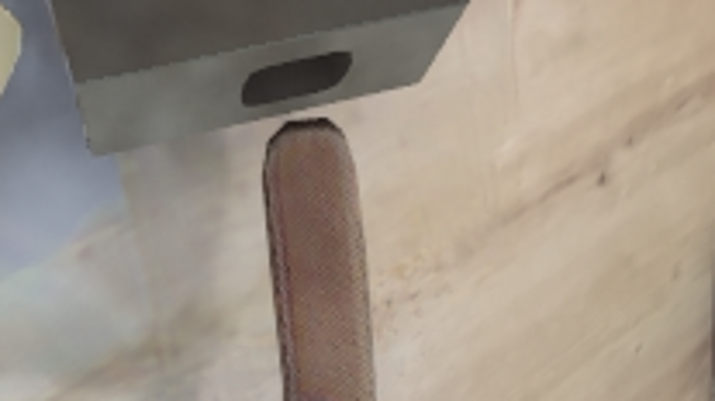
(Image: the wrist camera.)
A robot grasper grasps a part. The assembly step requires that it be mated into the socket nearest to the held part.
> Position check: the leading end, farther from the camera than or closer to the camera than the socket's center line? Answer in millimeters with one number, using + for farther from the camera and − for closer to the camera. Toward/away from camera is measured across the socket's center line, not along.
+3

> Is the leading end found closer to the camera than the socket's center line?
No

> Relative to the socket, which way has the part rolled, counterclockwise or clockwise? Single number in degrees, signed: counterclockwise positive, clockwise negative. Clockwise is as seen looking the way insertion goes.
+9.1

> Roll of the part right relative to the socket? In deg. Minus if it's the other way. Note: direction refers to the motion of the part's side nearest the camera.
-9.1

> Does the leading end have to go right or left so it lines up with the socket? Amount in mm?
Right, 1 mm

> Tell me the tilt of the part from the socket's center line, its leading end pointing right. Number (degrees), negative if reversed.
+12.7

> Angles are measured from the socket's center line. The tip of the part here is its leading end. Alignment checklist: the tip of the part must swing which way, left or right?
left

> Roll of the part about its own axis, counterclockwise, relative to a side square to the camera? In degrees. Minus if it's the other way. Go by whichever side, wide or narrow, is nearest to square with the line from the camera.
-5.4
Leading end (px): (305, 125)
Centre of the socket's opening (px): (296, 79)
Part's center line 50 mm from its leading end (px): (319, 341)
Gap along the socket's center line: 9 mm
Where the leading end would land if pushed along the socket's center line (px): (294, 88)
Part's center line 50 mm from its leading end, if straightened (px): (367, 331)
